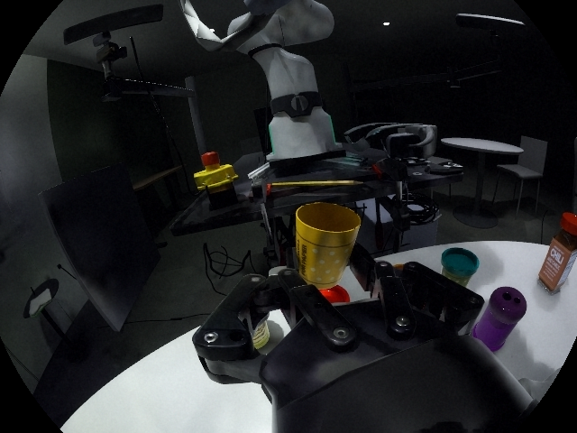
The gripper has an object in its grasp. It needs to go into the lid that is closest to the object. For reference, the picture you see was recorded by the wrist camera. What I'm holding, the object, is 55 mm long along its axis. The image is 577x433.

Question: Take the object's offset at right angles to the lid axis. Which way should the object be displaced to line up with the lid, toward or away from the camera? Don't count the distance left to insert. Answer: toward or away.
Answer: away
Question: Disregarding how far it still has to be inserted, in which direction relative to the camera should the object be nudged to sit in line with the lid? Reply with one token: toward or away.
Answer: away
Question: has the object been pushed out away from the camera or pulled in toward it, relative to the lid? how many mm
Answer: pulled in toward the camera, 6.0 mm
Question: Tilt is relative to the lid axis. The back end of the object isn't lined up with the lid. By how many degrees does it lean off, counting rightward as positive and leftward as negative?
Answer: +13°
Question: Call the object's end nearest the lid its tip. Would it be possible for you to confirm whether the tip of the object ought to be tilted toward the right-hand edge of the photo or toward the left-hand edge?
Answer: It ought to be tilted toward the right-hand edge.
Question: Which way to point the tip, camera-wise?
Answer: Toward the camera.
